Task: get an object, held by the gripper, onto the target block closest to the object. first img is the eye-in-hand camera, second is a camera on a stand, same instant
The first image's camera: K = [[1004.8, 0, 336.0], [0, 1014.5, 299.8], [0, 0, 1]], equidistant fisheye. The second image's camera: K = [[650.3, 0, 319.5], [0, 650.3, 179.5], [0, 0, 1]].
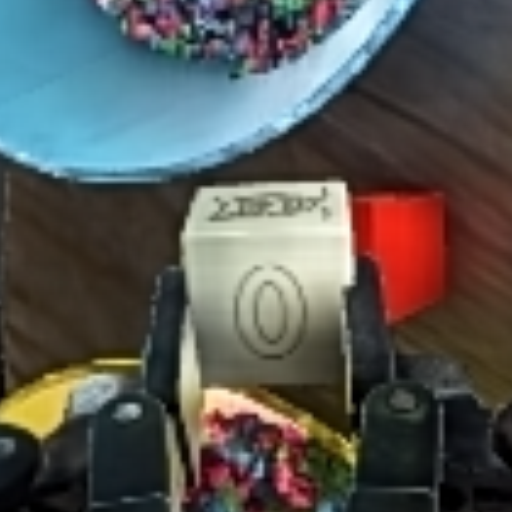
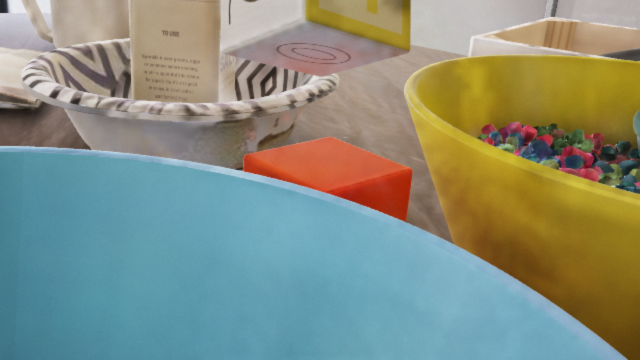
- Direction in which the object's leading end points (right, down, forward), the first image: [-0.03, -0.39, 0.92]
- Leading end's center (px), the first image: (274, 253)
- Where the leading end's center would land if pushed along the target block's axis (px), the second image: (306, 163)

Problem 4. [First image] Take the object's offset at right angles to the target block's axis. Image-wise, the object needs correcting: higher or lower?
Lower

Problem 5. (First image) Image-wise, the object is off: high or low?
High
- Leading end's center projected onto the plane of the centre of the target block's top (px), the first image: (321, 243)

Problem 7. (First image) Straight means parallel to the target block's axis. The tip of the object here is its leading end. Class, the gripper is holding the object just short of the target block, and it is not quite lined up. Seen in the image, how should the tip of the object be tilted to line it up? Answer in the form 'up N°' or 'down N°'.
down 20°

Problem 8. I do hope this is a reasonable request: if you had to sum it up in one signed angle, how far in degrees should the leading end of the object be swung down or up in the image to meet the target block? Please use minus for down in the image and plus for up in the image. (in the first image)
-20°
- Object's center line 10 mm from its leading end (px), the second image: (315, 8)

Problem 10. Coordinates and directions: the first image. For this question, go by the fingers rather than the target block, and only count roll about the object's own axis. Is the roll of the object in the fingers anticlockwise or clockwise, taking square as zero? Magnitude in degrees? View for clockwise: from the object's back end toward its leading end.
1° clockwise

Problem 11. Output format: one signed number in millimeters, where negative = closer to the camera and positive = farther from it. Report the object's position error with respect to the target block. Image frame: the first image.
-3

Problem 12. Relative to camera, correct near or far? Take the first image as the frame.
Far
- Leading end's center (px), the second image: (314, 54)
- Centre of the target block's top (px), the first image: (315, 266)
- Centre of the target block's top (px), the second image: (328, 160)
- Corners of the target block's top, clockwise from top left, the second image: (241, 153), (331, 134), (415, 168), (324, 194)
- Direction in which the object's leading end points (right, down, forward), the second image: [-0.02, 1.00, -0.09]

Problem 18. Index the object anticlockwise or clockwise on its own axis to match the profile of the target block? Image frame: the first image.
Anticlockwise

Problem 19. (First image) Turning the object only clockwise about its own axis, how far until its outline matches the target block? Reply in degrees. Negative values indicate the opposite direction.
-3
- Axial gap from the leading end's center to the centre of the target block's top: 25 mm

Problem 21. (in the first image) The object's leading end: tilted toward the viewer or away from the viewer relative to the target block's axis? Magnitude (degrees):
19° away

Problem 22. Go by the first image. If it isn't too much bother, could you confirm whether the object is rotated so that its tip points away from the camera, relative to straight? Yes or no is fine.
Yes
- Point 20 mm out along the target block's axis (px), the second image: (335, 76)
